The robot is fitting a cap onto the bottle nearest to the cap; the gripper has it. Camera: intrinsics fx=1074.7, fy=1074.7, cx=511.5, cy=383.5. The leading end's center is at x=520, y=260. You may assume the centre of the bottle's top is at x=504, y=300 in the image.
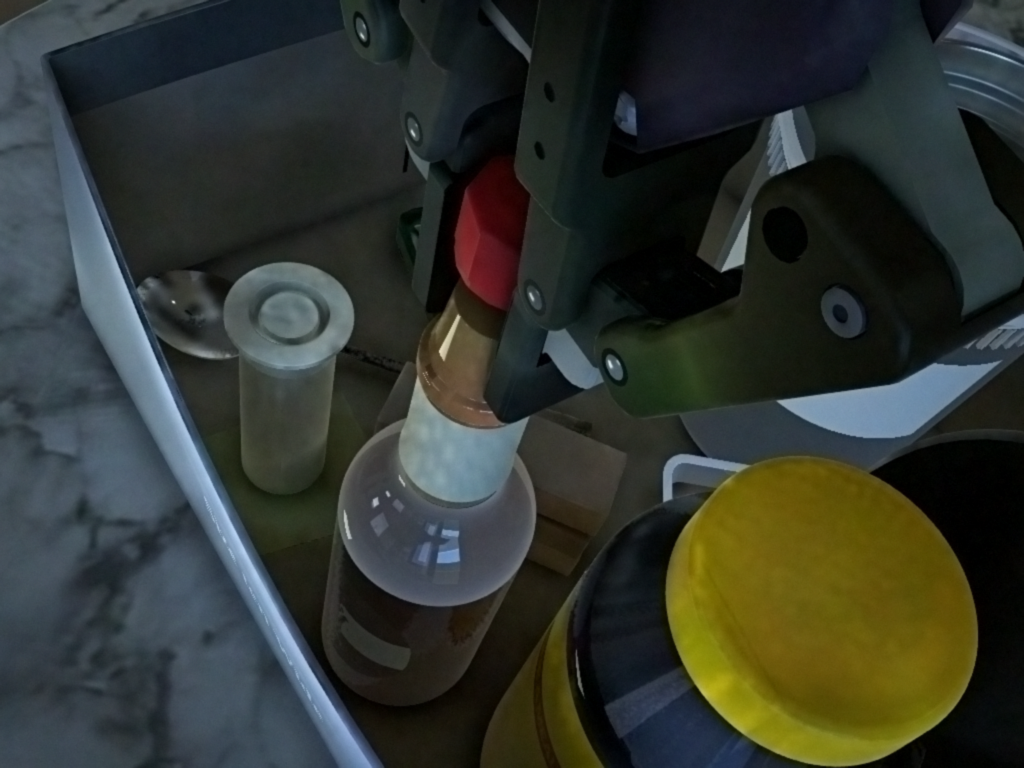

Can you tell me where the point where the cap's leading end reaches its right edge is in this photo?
x=585, y=281

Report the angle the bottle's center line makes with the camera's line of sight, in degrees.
38

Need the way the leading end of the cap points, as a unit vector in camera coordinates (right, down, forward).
[-0.21, 0.53, 0.82]

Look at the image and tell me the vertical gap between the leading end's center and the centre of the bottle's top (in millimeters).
8.1

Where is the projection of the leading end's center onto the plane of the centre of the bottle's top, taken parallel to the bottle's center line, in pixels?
x=511, y=288

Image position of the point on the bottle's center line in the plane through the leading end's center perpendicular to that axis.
x=513, y=272

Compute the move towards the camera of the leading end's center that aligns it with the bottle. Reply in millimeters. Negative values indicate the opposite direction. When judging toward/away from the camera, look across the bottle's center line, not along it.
3.1

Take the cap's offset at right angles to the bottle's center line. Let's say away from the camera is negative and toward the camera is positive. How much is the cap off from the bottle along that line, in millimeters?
-3.1 mm
